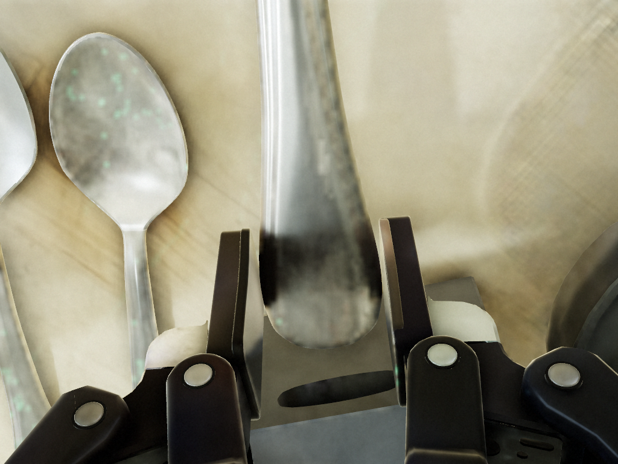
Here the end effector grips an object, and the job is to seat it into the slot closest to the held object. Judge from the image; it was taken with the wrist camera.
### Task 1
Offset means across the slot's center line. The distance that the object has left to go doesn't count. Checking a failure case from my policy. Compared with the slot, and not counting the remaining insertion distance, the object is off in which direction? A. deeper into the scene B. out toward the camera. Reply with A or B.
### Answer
A

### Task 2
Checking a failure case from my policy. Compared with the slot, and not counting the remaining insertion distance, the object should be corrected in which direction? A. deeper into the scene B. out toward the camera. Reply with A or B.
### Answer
B

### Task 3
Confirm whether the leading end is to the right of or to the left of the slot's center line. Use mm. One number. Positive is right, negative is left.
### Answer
-0.4

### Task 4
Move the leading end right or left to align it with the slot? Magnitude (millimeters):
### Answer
0.4 mm right

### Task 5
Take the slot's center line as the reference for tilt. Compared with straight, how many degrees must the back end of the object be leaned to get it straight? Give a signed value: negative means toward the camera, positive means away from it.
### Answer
+5°

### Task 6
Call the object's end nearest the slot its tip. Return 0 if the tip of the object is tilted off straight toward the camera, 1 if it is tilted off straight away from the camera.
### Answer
1

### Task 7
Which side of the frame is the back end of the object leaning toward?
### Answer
Right

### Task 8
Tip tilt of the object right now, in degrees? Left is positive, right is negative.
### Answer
+8°

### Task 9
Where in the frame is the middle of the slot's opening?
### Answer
[340, 388]

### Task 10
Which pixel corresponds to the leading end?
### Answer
[327, 346]

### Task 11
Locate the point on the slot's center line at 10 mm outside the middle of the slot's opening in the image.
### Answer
[331, 353]

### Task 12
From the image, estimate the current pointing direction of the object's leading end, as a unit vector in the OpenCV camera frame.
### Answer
[0.09, 0.89, 0.44]

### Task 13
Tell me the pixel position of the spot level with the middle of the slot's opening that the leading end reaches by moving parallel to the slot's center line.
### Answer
[337, 384]

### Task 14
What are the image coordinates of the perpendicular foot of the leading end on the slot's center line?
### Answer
[330, 351]
